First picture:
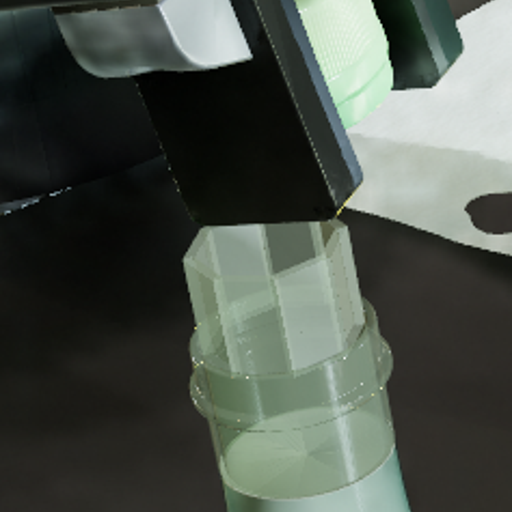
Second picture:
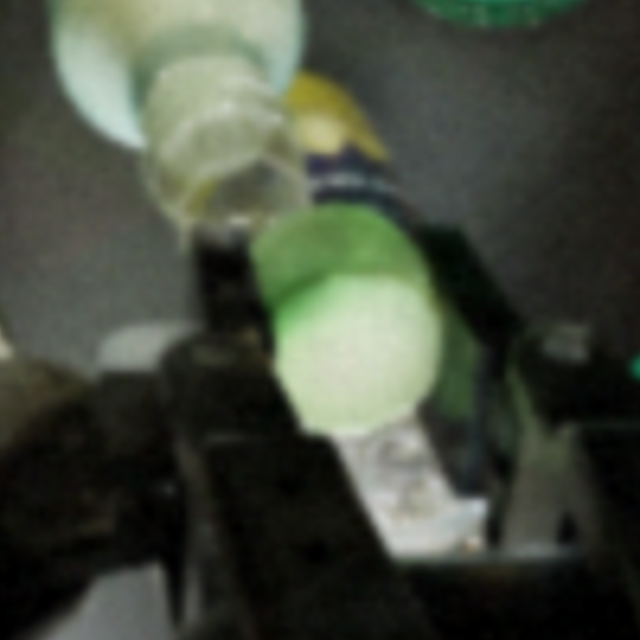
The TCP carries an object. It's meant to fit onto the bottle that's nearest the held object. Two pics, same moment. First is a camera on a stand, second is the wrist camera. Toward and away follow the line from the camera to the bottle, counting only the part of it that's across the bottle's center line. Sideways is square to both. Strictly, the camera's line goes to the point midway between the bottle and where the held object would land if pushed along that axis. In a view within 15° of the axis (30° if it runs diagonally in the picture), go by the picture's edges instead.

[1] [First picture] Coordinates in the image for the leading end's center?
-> [297, 104]
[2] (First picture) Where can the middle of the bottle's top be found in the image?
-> [265, 242]
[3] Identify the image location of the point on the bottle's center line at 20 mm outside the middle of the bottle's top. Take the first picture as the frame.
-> [237, 100]
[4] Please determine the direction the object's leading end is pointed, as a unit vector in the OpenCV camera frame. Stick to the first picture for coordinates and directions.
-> [0.26, 0.84, 0.48]
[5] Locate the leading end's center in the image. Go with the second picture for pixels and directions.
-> [327, 287]
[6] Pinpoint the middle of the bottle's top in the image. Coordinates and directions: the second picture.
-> [244, 214]
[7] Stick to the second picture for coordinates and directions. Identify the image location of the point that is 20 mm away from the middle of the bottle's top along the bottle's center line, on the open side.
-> [272, 292]
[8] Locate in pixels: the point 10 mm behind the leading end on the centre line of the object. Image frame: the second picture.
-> [340, 324]
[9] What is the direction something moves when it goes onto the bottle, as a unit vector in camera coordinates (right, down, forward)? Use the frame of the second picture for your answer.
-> [-0.08, -0.50, 0.86]
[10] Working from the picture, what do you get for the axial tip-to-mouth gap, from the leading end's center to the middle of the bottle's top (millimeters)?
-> 15
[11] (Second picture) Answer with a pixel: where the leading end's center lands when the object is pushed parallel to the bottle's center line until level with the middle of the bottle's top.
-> [302, 229]
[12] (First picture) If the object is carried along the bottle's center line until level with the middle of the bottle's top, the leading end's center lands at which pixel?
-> [317, 211]
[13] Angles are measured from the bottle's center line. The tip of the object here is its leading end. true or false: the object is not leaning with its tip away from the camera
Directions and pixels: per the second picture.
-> false
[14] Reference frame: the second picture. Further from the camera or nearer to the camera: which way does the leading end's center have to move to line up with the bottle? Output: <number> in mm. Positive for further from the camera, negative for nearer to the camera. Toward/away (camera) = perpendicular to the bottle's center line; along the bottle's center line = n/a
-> -6
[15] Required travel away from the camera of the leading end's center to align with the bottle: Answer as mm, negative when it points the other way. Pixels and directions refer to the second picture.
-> -6
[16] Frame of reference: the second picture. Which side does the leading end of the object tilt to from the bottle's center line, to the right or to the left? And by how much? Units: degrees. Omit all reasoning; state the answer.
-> 1° right
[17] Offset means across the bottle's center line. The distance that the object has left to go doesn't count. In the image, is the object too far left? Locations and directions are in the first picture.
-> No
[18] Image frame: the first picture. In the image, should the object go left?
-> Yes
